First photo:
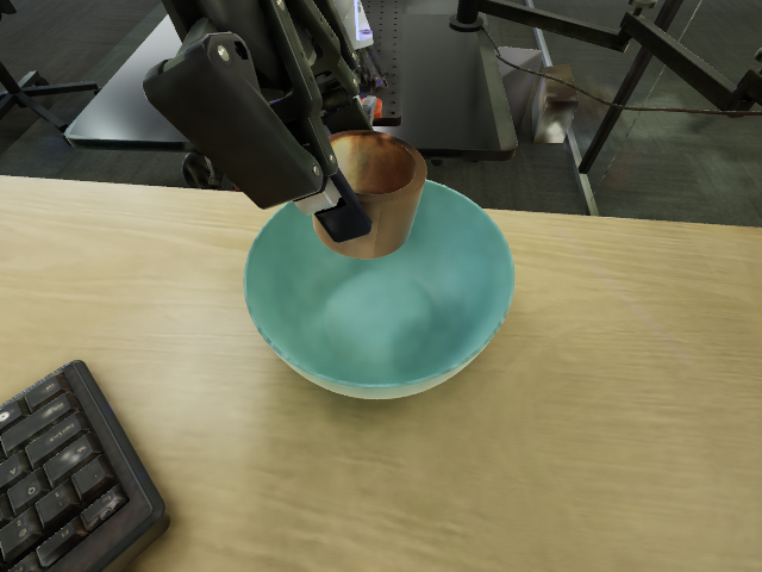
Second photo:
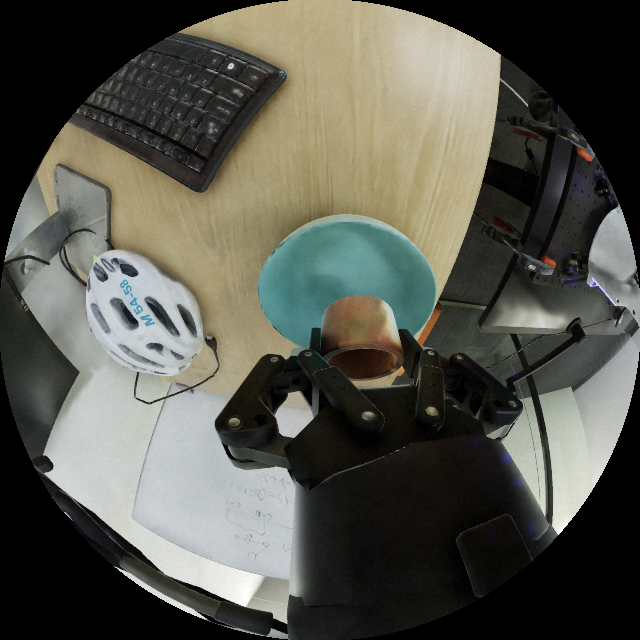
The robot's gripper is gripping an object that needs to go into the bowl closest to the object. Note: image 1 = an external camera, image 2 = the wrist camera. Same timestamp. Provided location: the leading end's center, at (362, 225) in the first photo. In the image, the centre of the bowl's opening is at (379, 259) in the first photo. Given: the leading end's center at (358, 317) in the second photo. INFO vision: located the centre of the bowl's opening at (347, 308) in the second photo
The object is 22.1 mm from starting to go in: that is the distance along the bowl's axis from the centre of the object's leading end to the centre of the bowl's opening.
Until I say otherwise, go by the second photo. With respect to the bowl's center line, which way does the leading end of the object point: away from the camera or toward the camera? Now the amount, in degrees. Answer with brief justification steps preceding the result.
Leading end at (358, 317)
30 mm back along its center line: (360, 349)
If it were straight, that would be at (358, 347)
The difference has a component of 2.3 px away from the camera
At about 0.77 px/mm, that's 2.3 / 0.77 = 3.0 mm
Its tail end leans asin(3.0 / 30) = 6° that way, so its leading end points toward the camera
Final answer: 6 degrees toward
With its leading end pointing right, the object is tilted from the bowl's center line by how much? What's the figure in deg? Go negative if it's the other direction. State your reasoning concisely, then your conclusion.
Leading end at (358, 317)
30 mm back along its center line: (360, 349)
If it were straight, that would be at (358, 347)
The difference has a component of 1.4 px right
At about 1.33 px/mm, that's 1.4 / 1.33 = 1.1 mm
Its tail end leans asin(1.1 / 30) = 2° that way, so its leading end points left
Final answer: -2
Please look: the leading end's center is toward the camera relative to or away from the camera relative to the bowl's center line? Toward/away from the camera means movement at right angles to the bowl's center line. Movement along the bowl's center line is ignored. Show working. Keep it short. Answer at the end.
The second photo: leading end at (358, 317), bowl at (347, 308)
The first photo: leading end at (362, 225), bowl at (379, 259)
Let g be the gap along the axis, d the offset away from the second photo's camera, and s the offset to the right in the second photo
s ≈ 9.2 mm
In the second photo it looks 7.8 mm out along the axis: 0.7 g + 0.71 d - 0.02 s = 7.8
In the first photo it looks -10.8 mm across the axis (right is positive): 1.0 d - 0.03 s = -10.8
Solving: g = 22.1 mm, d = -10.5 mm
Final answer: Toward
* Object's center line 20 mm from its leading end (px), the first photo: (364, 199)
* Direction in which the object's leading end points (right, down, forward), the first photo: [-0.10, 0.62, 0.78]
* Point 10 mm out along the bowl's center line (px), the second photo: (347, 315)
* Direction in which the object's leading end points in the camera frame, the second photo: [0.05, -0.80, 0.60]
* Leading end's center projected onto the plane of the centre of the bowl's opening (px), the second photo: (357, 299)
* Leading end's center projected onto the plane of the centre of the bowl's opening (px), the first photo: (363, 249)
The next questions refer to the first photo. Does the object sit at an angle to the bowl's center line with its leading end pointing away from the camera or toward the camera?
Toward
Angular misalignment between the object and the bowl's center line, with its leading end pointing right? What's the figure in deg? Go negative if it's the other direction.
-6
